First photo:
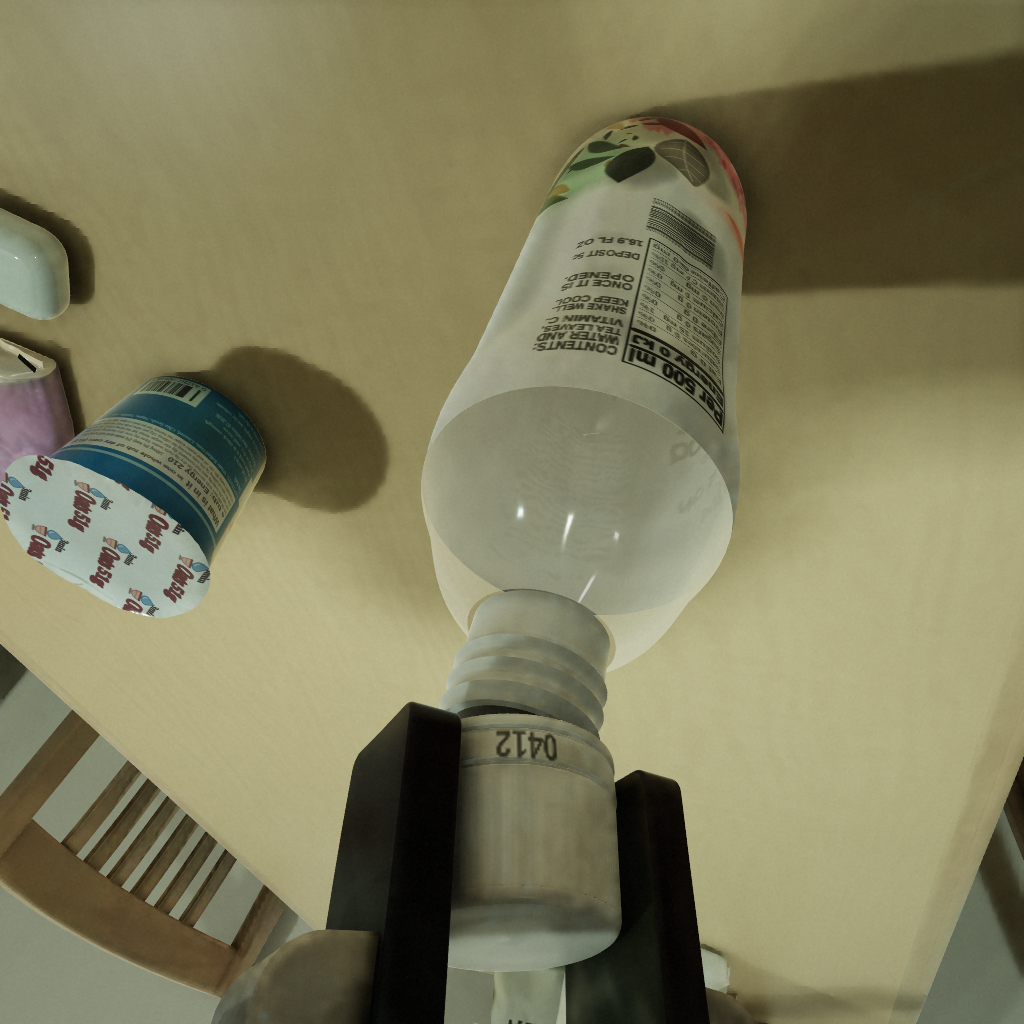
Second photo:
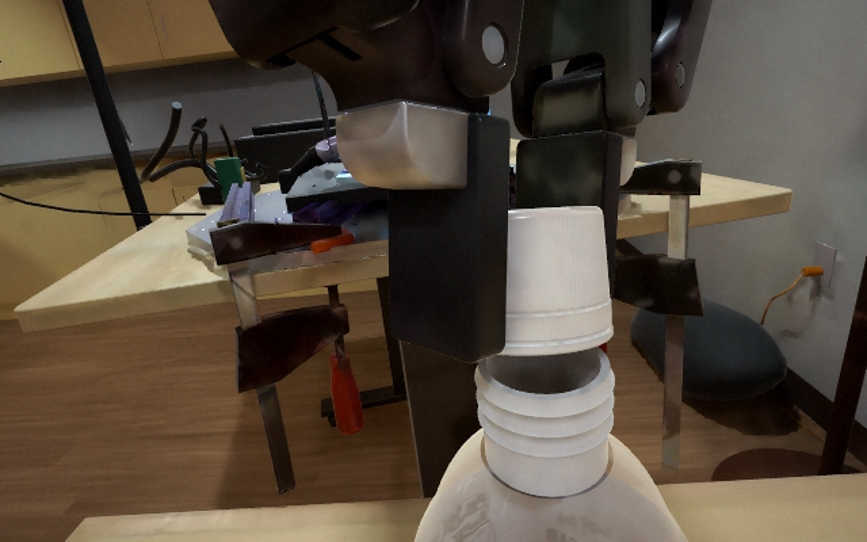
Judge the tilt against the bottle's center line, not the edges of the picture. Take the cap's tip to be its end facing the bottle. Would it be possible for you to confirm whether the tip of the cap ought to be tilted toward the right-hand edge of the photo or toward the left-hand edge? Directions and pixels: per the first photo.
It ought to be tilted toward the right-hand edge.

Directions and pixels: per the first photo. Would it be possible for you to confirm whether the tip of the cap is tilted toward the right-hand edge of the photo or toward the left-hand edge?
It is tilted toward the left-hand edge.

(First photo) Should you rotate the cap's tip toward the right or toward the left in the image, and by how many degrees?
Toward the right, 14°

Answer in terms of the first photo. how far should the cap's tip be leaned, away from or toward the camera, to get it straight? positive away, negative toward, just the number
-3°

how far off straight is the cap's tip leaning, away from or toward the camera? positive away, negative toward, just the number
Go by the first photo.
+3°

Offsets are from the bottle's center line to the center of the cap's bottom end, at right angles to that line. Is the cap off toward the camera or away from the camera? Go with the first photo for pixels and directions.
toward the camera
